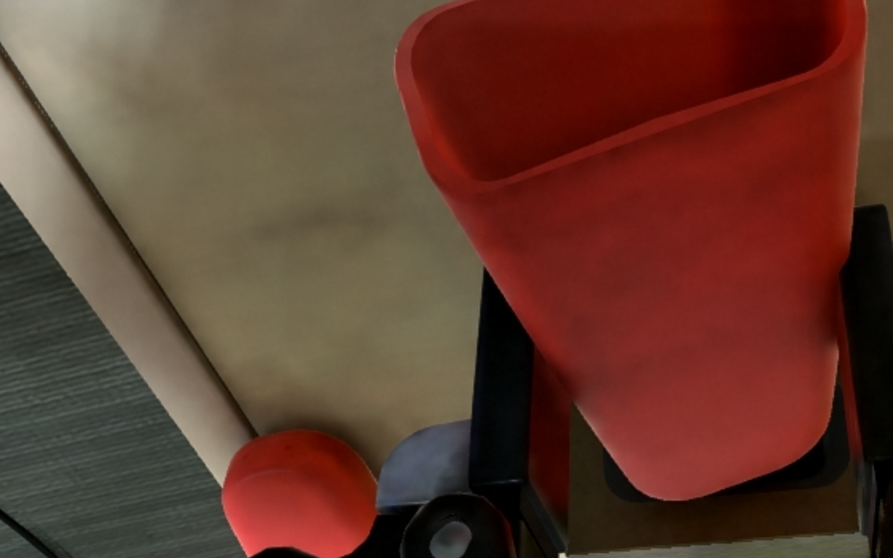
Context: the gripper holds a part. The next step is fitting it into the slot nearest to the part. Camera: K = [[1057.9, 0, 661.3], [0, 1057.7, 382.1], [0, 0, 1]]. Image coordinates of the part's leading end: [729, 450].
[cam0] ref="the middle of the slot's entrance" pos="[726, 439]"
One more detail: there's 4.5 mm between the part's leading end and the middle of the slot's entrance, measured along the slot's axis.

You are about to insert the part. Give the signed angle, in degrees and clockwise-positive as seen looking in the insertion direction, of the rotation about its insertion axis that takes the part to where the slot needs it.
+15°

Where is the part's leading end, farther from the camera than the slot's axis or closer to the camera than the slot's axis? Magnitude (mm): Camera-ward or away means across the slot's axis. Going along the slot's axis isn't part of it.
3.6 mm closer

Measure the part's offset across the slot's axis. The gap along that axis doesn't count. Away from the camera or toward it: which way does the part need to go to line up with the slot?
away

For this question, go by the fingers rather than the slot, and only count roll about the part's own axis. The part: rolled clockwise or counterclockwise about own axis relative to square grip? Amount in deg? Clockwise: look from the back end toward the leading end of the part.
16 deg counterclockwise

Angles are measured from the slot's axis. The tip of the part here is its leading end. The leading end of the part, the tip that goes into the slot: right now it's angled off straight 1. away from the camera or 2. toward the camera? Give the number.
2

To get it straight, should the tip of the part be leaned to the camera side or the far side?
Lean it 3° to the far side.

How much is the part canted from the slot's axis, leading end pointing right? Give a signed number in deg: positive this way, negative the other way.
2

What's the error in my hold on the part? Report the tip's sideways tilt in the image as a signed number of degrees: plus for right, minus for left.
2°
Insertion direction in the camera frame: [0.09, 0.35, 0.93]
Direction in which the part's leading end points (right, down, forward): [0.14, 0.40, 0.91]
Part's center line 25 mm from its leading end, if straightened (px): [723, 404]
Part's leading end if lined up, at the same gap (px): [725, 431]
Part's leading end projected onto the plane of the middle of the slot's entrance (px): [729, 457]
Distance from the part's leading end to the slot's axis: 3.6 mm
